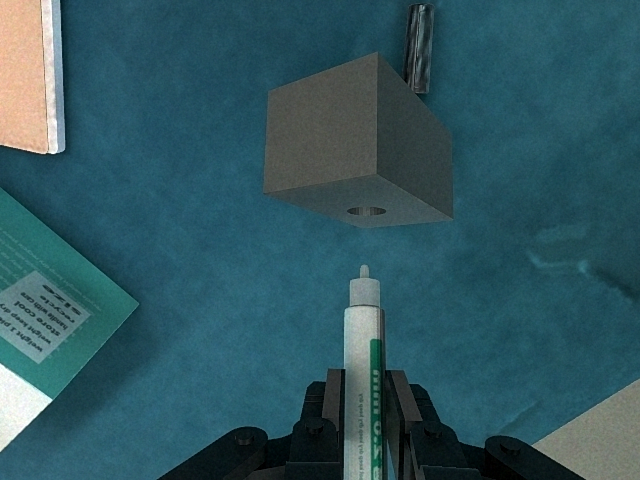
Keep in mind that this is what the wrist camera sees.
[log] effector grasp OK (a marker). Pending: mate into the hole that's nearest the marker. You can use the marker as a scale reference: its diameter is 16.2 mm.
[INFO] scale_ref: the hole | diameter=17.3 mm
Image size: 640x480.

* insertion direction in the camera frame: [0.03, -0.99, 0.15]
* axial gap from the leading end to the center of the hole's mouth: 0.0241 m
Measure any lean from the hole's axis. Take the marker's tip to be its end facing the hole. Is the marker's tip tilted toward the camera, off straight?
No.
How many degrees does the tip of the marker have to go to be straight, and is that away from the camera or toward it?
12°, toward the camera
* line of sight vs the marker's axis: 73 deg
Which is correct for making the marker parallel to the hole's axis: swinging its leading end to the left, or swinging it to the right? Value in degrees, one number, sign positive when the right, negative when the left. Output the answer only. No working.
1
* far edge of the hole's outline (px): [366, 215]
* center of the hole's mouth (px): [366, 211]
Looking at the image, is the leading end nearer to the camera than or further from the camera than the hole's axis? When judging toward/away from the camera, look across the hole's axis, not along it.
nearer
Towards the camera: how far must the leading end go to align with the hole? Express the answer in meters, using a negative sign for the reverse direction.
-0.0047
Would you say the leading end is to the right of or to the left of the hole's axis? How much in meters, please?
left, 0.0006 m
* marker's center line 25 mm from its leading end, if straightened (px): [363, 325]
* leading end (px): [364, 264]
